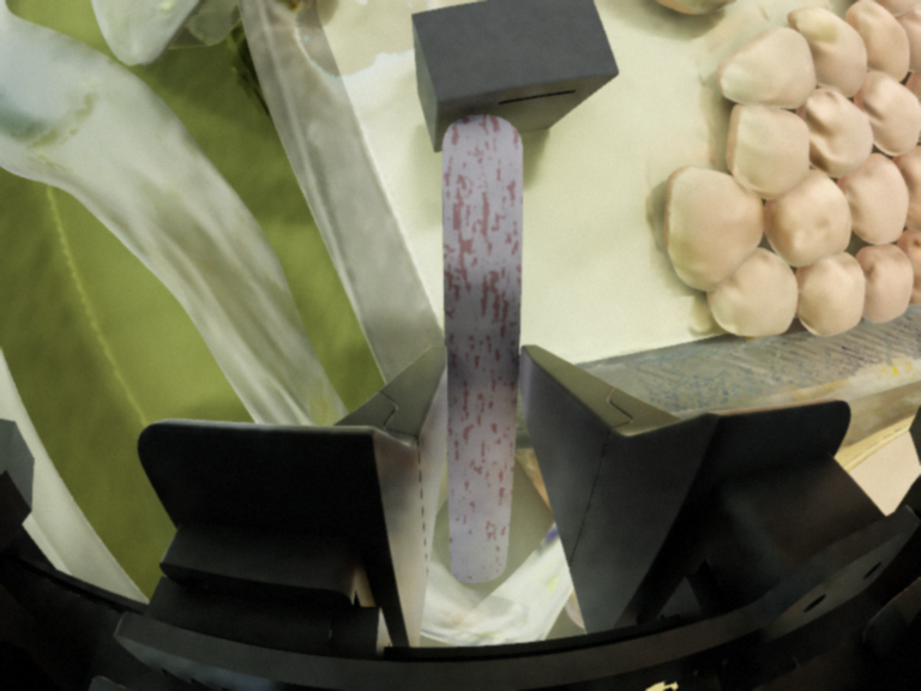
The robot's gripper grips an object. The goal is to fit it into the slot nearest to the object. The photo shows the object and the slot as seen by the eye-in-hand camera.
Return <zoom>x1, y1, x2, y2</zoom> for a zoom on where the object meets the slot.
<zoom>320, 20, 670, 370</zoom>
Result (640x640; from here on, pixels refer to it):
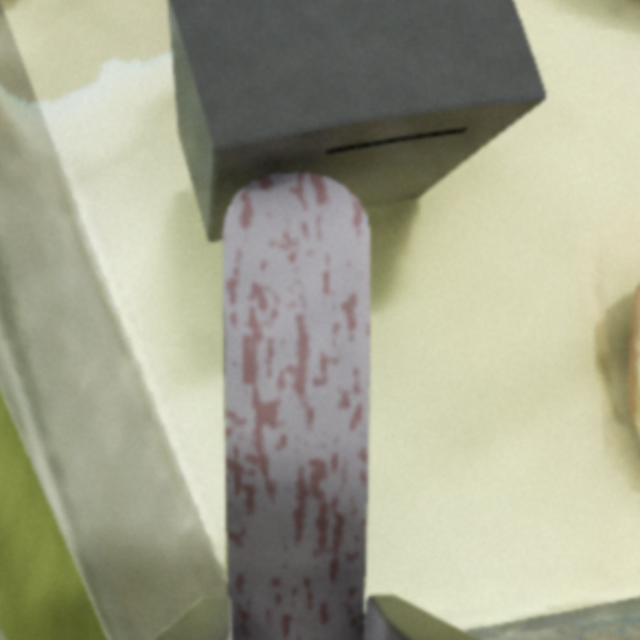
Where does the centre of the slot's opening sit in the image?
(397, 139)
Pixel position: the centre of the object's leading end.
(296, 173)
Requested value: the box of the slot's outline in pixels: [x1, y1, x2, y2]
[324, 127, 468, 154]
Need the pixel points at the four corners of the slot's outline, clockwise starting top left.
(327, 149), (468, 127), (463, 132), (324, 154)
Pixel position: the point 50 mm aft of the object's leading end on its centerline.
(297, 533)
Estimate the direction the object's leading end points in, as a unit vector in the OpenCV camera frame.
[-0.01, -0.95, -0.30]
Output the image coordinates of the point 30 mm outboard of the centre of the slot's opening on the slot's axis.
(452, 343)
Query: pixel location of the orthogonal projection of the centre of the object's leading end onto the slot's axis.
(402, 153)
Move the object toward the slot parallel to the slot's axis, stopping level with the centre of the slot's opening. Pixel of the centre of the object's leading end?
(292, 158)
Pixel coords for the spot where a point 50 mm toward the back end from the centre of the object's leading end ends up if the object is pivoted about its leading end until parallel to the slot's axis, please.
(386, 523)
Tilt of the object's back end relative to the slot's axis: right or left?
Left
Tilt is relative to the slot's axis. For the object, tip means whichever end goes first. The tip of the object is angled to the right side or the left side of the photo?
It is angled to the right side.
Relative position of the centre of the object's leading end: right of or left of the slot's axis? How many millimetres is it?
Left, 14.6 mm
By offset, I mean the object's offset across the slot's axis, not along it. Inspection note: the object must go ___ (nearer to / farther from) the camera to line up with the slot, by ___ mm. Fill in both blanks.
Farther from, 4.0 mm
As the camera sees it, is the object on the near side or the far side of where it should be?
the near side
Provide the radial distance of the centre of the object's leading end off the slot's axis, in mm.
15.1 mm
